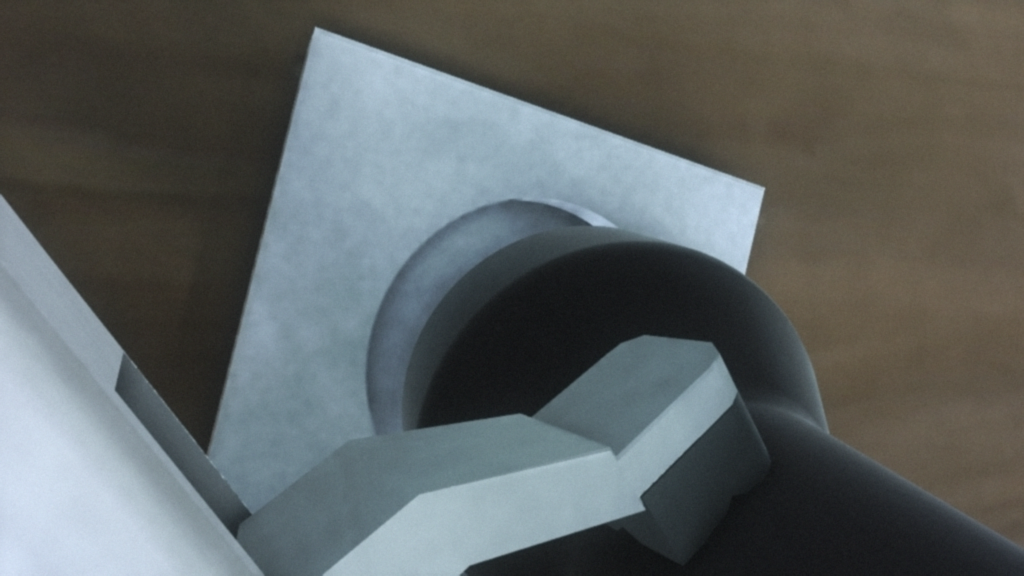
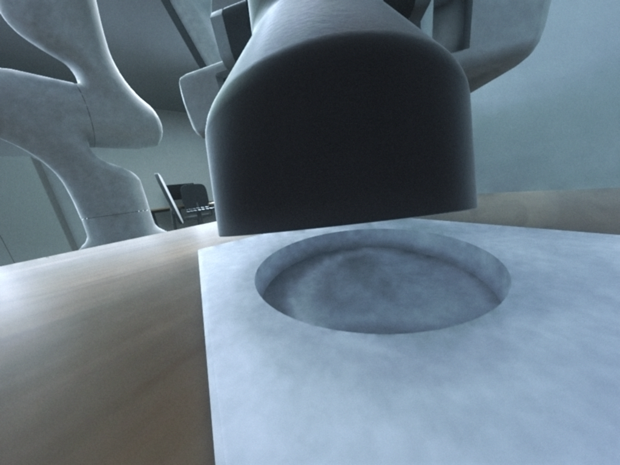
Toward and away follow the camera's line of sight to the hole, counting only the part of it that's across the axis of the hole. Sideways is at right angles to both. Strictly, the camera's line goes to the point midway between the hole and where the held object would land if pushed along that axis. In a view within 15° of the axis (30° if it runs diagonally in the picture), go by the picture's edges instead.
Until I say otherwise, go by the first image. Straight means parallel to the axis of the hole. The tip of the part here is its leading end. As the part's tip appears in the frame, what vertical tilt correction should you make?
Tip tilted down

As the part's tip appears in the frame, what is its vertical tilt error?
Tip tilted up

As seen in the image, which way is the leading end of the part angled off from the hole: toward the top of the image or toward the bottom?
top

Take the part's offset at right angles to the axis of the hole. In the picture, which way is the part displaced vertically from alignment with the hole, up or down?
Down

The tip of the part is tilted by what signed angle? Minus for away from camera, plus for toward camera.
-4°

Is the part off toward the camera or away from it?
away

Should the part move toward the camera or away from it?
toward
